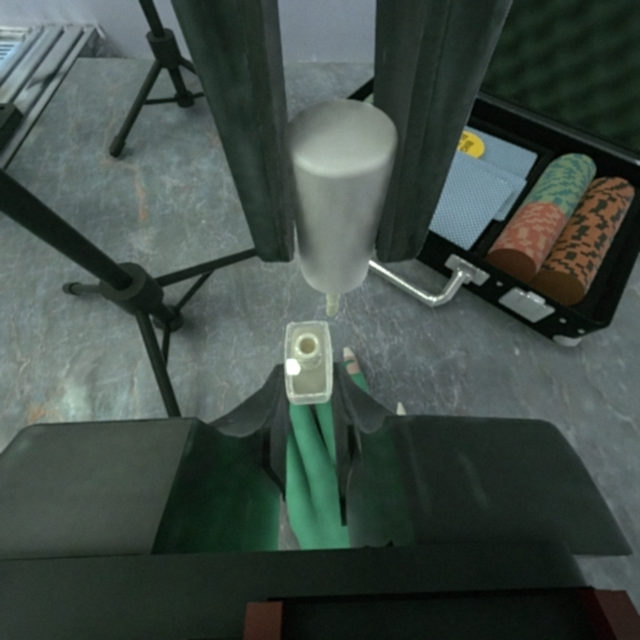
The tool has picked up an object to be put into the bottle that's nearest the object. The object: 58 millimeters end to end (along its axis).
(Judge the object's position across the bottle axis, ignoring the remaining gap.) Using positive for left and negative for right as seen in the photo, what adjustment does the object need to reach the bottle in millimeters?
+9 mm
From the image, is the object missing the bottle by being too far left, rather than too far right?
No
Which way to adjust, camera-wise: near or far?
Near.
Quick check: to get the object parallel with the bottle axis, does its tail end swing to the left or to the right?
right
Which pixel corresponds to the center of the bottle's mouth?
(307, 345)
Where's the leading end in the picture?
(332, 313)
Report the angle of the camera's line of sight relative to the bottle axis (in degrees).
18
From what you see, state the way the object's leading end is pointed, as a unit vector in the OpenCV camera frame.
[0.02, 0.39, 0.92]
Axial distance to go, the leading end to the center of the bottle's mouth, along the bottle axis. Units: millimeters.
27 mm
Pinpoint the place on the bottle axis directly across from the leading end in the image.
(304, 319)
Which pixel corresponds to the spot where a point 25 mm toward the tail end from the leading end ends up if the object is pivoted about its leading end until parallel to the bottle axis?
(337, 270)
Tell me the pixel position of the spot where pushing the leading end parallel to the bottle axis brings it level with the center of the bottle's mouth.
(329, 340)
